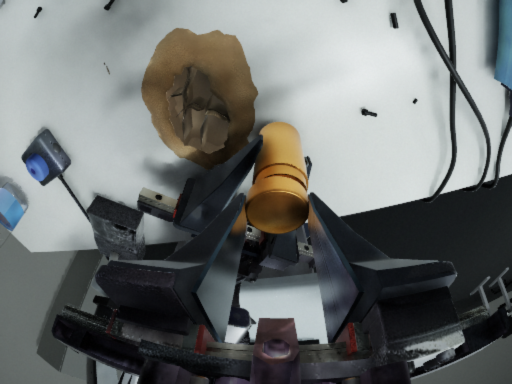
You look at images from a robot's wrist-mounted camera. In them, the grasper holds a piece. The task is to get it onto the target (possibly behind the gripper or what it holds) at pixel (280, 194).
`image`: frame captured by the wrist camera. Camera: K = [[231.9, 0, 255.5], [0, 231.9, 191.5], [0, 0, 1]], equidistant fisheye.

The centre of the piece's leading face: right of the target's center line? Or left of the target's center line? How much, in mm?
left, 2.0 mm

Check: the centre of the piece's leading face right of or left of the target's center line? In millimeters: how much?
left, 2.0 mm

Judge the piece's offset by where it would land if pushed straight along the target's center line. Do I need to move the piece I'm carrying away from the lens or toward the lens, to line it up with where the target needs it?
I need to move it away from the lens.

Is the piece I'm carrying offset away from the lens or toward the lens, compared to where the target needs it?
It's offset toward the lens.

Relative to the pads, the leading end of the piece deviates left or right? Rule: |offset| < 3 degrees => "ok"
ok

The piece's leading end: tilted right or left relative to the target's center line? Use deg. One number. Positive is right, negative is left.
-0.4

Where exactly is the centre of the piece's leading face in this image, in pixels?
(277, 200)

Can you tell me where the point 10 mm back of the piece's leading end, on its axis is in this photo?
(277, 214)

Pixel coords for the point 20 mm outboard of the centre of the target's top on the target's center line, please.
(281, 221)

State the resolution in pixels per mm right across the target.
1.8

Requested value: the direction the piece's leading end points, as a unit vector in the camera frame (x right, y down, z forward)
[0.06, -0.65, 0.75]

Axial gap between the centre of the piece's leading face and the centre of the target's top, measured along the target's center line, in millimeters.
6.3 mm

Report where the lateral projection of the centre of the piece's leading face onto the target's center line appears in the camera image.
(280, 202)

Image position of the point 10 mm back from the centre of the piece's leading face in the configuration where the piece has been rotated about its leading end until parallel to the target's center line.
(277, 214)

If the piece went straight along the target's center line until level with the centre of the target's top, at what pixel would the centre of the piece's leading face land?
(277, 192)

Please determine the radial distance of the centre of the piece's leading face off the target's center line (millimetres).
2.5 mm
